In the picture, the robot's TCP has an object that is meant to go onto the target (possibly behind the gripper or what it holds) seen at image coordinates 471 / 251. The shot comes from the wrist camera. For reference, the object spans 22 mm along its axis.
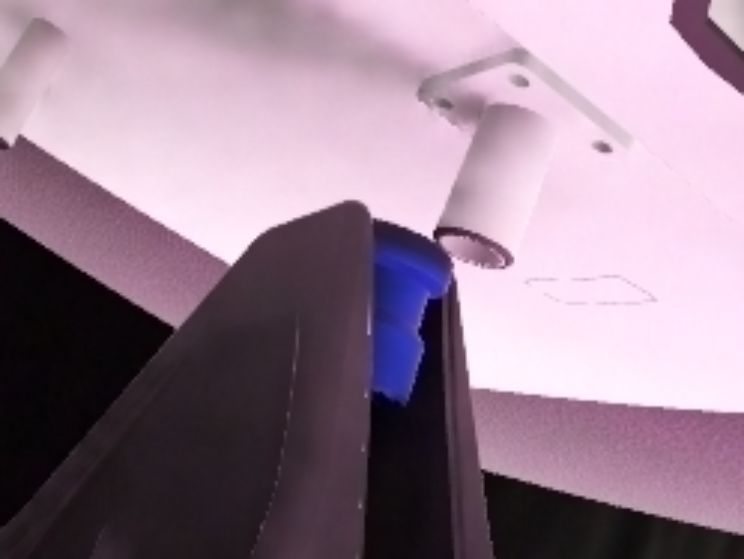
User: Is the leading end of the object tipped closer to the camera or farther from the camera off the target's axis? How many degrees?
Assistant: Farther, 0.6 deg
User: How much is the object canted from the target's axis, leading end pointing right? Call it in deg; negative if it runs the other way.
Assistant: -5.2
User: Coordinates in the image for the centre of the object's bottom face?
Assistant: (387, 243)
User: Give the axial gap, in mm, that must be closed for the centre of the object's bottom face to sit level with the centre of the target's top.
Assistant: 2.5 mm
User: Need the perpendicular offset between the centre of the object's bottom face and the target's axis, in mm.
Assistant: 7.9 mm
